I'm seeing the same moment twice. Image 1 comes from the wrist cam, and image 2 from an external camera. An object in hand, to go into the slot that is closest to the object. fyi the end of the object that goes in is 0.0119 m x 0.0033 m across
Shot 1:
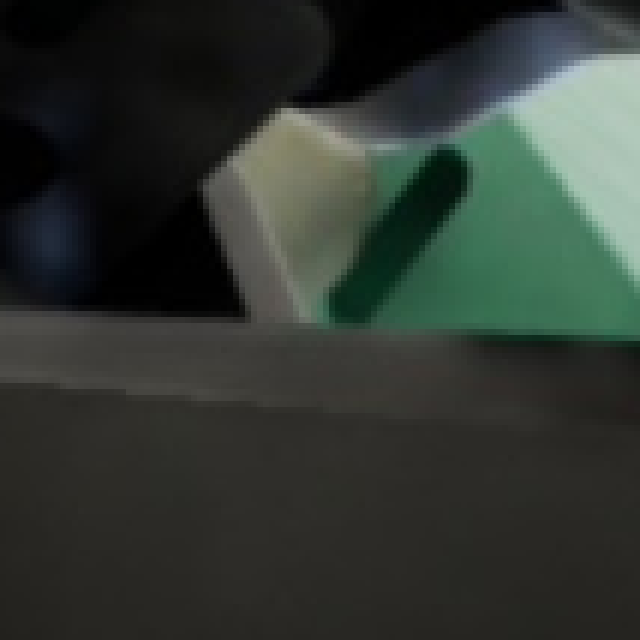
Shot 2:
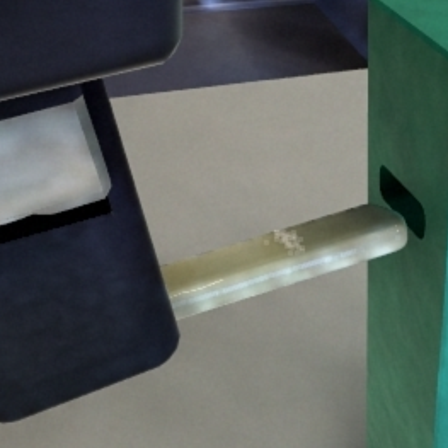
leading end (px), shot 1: [353, 250]
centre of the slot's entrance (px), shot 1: [397, 239]
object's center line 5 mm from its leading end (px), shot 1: [290, 215]
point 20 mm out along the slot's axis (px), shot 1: [150, 98]
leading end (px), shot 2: [400, 219]
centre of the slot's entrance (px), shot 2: [401, 201]
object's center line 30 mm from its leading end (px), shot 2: [177, 288]
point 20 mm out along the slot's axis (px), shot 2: [257, 233]
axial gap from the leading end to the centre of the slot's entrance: 1.3 mm
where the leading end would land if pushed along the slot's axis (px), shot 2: [409, 217]
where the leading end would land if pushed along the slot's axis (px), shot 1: [368, 259]
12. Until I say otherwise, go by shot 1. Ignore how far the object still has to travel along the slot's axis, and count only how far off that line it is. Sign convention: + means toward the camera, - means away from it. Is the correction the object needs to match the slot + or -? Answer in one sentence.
The correction is +.
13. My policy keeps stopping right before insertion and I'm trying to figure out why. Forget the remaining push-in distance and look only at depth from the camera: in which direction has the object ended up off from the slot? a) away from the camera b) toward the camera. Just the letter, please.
a
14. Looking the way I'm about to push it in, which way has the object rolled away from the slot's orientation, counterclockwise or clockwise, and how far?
Counterclockwise, 12°.
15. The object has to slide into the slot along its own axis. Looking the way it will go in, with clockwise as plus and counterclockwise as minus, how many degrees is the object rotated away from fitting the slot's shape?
-12°
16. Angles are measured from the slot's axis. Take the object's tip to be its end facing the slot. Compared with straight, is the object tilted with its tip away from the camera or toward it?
It's tilted with its tip toward the camera.
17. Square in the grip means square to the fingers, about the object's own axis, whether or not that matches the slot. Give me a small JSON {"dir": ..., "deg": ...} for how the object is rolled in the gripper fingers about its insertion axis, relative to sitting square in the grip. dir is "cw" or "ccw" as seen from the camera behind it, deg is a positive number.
{"dir": "ccw", "deg": 13}
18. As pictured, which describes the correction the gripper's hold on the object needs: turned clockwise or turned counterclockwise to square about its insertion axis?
It needs to be turned clockwise.
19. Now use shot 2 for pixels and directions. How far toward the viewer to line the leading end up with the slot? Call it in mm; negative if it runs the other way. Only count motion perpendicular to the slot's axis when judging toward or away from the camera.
-1.4
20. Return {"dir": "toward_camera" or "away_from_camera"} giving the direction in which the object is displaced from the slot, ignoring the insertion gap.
{"dir": "toward_camera"}
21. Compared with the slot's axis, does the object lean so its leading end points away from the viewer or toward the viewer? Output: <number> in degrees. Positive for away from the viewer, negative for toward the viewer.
-1
